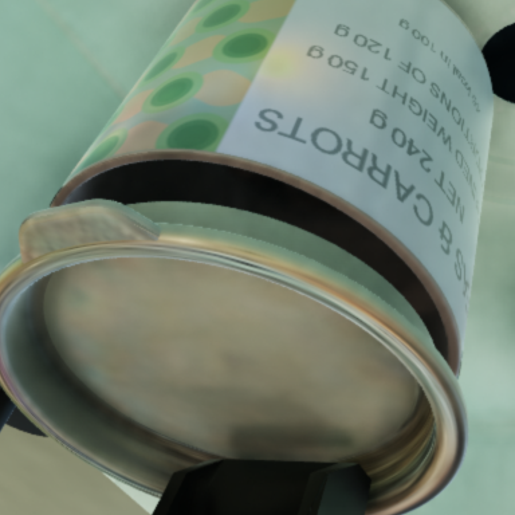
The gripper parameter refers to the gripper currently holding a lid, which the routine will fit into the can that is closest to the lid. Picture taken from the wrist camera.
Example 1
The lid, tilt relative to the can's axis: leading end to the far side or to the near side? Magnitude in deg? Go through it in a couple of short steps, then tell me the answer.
If it were straight, the lid would be seen about 58° from end-on
It's seen about 57° from end-on
Its back end leans 58 - 57 = 1° to the near side, so its leading end points to the far side
So: 1 deg to the far side

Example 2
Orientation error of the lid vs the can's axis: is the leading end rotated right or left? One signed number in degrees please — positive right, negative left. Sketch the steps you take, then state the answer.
Leading end at (221, 350)
10 mm back along its center line: (204, 413)
If it were straight, that would be at (197, 411)
The difference has a component of 7.9 px right
At about 7.68 px/mm, that's 7.9 / 7.68 = 1.0 mm
Its back end leans asin(1.0 / 10) = 6° that way, so its leading end points left
So: -6

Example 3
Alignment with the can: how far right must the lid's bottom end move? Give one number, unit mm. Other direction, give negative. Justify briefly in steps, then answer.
Leading end at (221, 350), can at (233, 318)
Gap along the axis ≈ 5.5 mm
Pushed straight in, it lands at (234, 320)
Its miss has a component of 1.8 px right
Scale that way ≈ 6.91 px/mm
Offset = 1.8 / 6.91 = 0.3 mm
So: -0.3
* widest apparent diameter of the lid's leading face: 423 px
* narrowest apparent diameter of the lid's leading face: 240 px
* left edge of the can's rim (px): (51, 238)
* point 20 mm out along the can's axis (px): (183, 440)
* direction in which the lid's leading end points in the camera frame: [0.26, -0.64, 0.72]
